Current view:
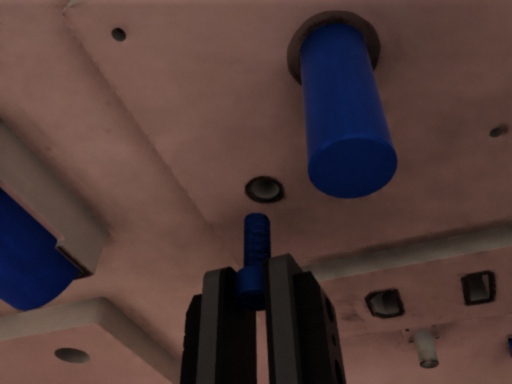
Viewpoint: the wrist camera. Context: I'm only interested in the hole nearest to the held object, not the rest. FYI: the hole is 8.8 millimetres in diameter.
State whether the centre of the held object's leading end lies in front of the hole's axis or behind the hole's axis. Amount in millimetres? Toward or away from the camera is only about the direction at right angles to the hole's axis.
behind, 6.8 mm
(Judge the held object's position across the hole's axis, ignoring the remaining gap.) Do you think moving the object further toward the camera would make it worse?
No
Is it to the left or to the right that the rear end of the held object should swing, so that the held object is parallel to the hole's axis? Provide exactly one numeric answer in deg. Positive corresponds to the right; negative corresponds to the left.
-2.0
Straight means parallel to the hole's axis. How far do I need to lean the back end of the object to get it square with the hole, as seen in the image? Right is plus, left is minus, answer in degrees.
-2.0°
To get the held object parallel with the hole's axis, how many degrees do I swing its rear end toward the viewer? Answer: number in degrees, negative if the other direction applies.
3.3
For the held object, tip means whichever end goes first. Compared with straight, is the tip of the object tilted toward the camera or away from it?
The tip is tilted 3.3° toward the camera.
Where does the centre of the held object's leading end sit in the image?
(257, 220)
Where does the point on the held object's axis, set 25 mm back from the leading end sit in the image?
(257, 291)
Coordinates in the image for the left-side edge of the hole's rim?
(251, 189)
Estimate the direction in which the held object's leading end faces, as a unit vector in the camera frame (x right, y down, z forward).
[0.00, -0.75, 0.66]
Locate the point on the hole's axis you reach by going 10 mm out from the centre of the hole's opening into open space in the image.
(264, 214)
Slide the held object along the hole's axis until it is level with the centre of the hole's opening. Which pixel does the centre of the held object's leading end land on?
(257, 204)
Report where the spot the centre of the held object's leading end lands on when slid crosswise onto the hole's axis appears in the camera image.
(264, 206)
